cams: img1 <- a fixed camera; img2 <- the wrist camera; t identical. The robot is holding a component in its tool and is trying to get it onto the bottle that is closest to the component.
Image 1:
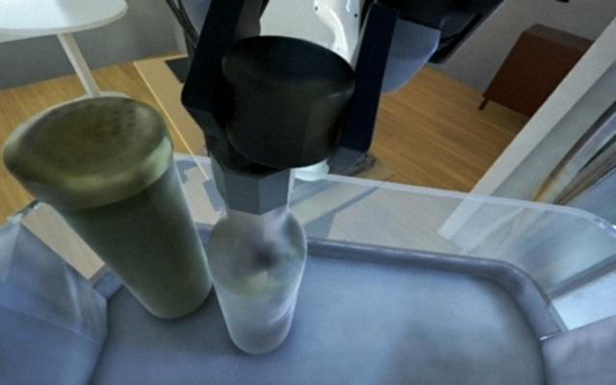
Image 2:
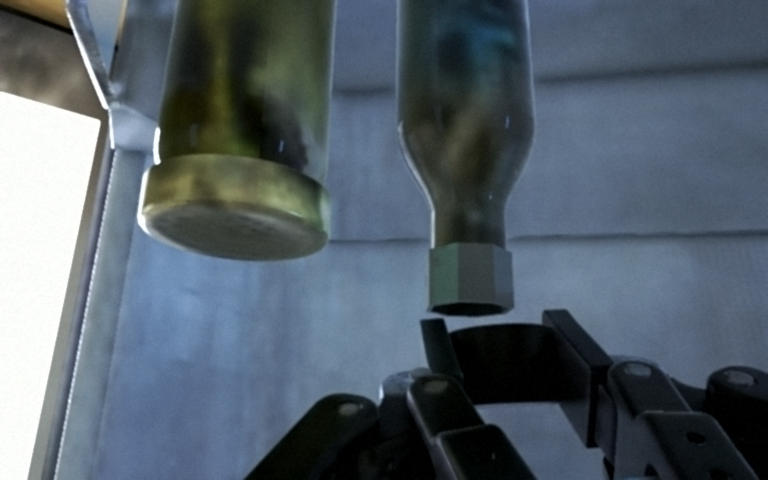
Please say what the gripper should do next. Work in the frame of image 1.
Swing the component's tail end 3 deg left, pivoting on its leading end. Move the component 8.0 mm left. Then slide it straight on.
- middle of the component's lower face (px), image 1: (283, 131)
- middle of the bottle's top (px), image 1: (255, 147)
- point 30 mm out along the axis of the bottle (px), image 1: (252, 38)
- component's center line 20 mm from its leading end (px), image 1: (293, 59)
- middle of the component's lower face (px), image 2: (498, 332)
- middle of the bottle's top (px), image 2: (468, 310)
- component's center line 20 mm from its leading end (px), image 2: (505, 406)
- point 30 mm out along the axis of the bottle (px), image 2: (471, 419)
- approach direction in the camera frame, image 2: [0.02, -0.95, 0.30]
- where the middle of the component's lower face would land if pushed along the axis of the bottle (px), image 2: (497, 309)
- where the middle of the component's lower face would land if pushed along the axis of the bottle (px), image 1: (282, 149)
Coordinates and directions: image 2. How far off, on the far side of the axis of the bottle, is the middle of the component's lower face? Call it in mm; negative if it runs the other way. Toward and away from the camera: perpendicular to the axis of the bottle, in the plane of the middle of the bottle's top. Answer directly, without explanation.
-0.1
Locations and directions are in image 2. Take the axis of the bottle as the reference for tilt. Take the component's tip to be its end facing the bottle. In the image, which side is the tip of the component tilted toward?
Left
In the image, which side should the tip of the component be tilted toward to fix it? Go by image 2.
Right
